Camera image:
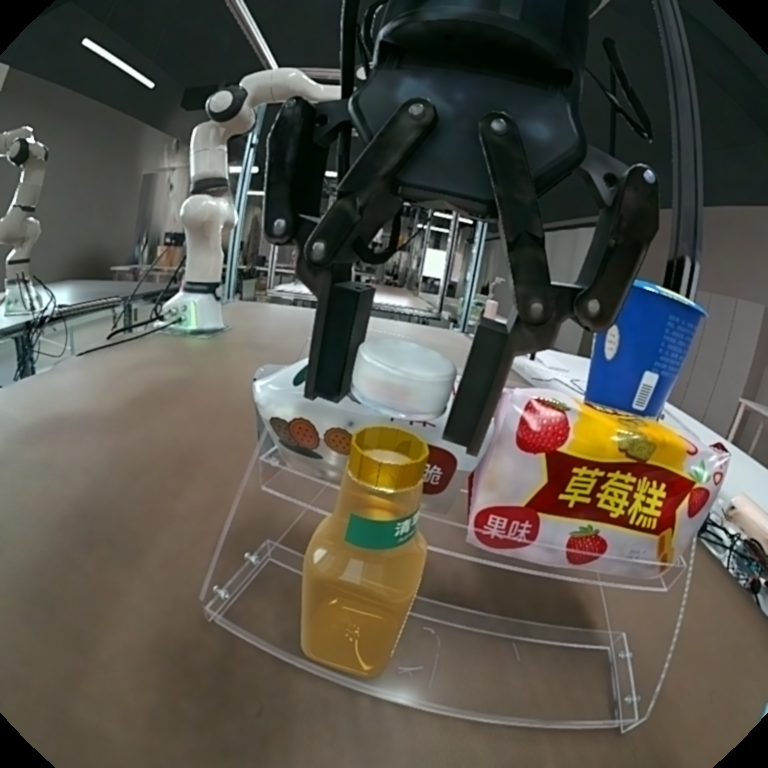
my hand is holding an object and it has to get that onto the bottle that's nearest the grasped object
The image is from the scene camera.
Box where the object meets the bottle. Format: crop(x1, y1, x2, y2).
crop(310, 350, 480, 520)
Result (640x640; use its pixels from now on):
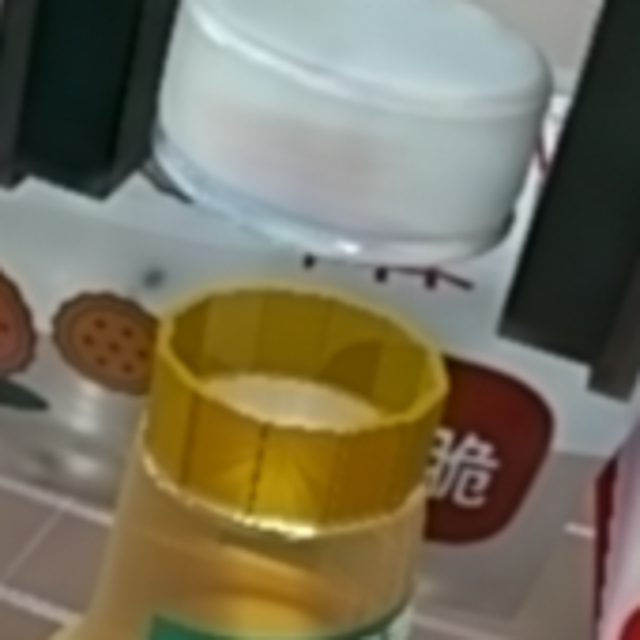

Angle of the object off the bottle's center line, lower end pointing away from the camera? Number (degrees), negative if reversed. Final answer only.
4.3
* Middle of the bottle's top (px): [302, 350]
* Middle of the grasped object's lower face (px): [335, 171]
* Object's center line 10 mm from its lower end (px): [357, 84]
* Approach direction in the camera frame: [-0.16, 0.93, 0.32]
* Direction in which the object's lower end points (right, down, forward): [-0.21, 0.89, 0.39]
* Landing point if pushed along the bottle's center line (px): [300, 352]
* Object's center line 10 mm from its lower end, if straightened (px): [352, 80]
